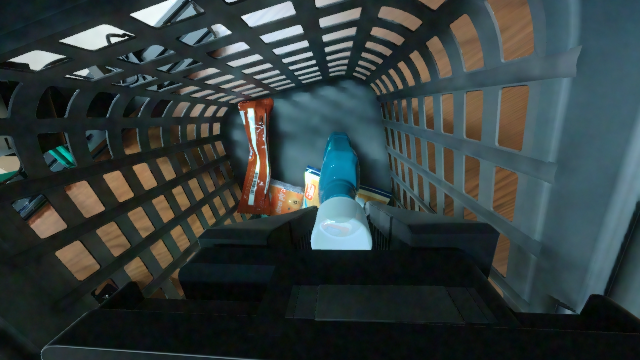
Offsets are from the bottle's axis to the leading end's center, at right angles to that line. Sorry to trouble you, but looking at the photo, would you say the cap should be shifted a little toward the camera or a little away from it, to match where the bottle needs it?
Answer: away
